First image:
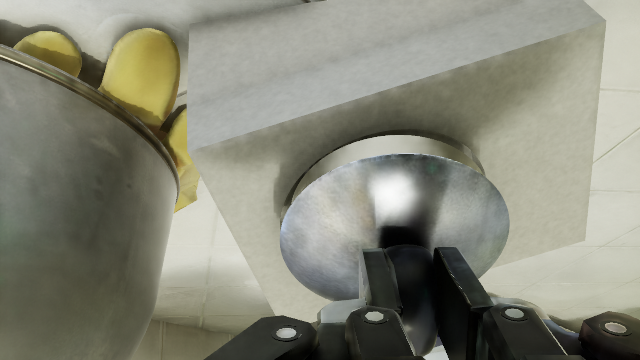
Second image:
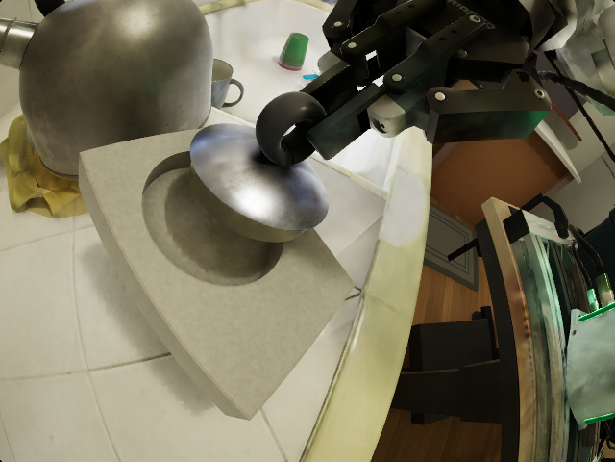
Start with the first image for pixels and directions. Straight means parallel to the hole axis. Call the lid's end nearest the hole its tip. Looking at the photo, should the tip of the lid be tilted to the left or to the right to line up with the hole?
To the left.
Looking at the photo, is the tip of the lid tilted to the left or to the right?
To the right.
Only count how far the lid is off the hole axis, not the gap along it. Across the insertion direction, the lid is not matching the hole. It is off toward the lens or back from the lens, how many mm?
Toward the lens, 15 mm.
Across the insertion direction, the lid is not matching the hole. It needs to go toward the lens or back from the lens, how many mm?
Back from the lens, 15 mm.
